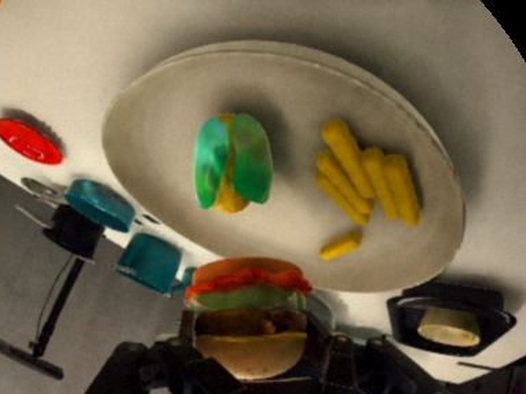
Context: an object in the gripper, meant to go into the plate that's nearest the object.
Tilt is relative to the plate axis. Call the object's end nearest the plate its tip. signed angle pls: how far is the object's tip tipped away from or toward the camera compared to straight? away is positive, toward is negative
+3°
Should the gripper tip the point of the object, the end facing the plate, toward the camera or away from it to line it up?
Toward the camera
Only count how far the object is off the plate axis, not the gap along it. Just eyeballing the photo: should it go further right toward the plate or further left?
It should go further right.
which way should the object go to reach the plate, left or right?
right
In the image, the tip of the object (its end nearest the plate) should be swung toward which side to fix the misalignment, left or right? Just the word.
right
